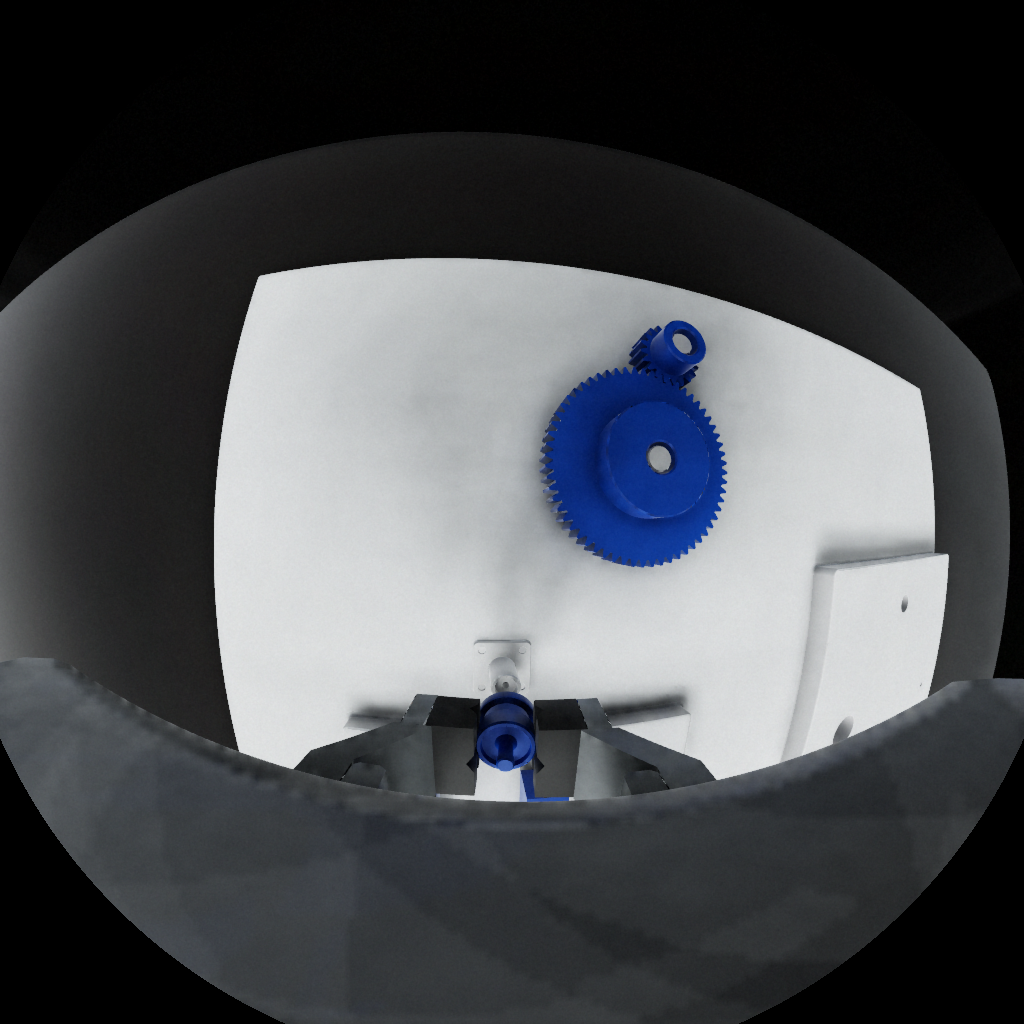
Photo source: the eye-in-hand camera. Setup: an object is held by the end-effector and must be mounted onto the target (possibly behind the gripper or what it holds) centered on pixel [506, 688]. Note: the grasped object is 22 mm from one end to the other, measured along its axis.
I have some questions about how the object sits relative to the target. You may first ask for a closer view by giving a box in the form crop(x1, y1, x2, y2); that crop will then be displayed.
crop(420, 640, 560, 780)
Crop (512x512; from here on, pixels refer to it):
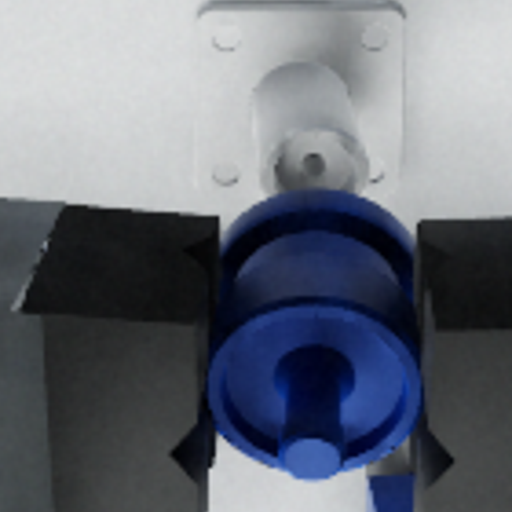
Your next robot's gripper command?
Tilt the object's rear end 6° right, pivoting on its leading end. Shift the object 1.4 mm right and 3.5 mm toward the camera. Then guide it straight on.
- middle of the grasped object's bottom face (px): (317, 277)
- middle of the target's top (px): (315, 176)
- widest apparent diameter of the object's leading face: 213 px
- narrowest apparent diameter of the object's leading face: 178 px
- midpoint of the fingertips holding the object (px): (316, 300)
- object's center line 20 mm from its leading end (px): (312, 438)
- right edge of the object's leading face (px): (423, 260)
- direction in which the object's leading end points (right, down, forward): [0.00, 0.03, 1.00]
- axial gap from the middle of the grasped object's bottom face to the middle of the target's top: 9.7 mm
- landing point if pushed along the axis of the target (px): (306, 219)
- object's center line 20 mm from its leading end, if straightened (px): (348, 433)
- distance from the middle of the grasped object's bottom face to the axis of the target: 3.7 mm
